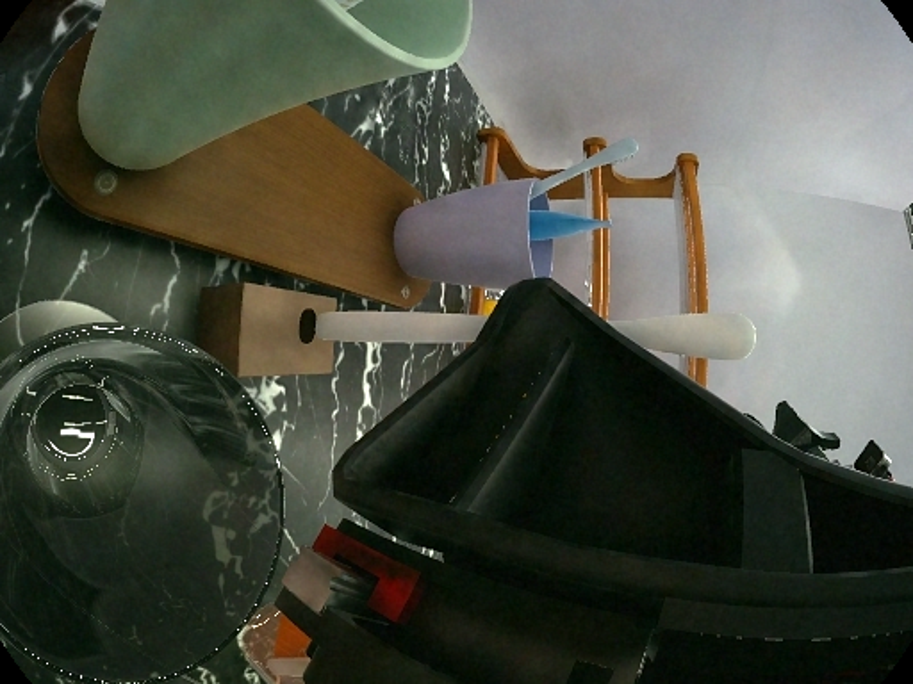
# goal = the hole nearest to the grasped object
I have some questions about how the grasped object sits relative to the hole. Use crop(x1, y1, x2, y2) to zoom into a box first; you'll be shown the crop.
crop(220, 230, 400, 410)
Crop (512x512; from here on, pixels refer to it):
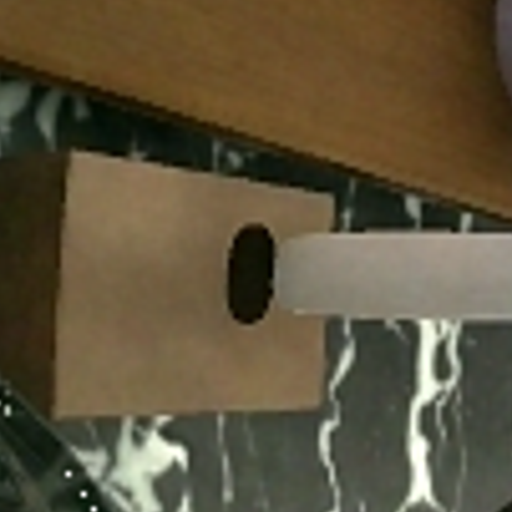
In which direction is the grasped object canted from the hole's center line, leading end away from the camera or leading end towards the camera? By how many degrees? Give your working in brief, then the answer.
If it were straight, the grasped object would be seen about 43° from end-on
It's seen about 32° from end-on
Its rear end leans 43 - 32 = 11° towards the camera, so its leading end points away from the camera
So: 11 degrees away
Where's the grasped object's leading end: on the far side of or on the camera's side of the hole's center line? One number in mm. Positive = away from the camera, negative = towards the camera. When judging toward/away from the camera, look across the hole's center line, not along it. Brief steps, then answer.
Leading end at (279, 273), hole at (251, 273)
Gap along the axis ≈ 0.3 mm
Pushed straight in, it lands at (278, 273)
Its miss has a component of 27.2 px away from the camera
Scale that way ≈ 4.04 px/mm
Offset = 27.2 / 4.04 = 6.7 mm
So: 6.7
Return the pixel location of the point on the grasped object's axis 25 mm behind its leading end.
(358, 274)
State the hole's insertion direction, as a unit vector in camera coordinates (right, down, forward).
[-0.90, -0.05, 0.43]
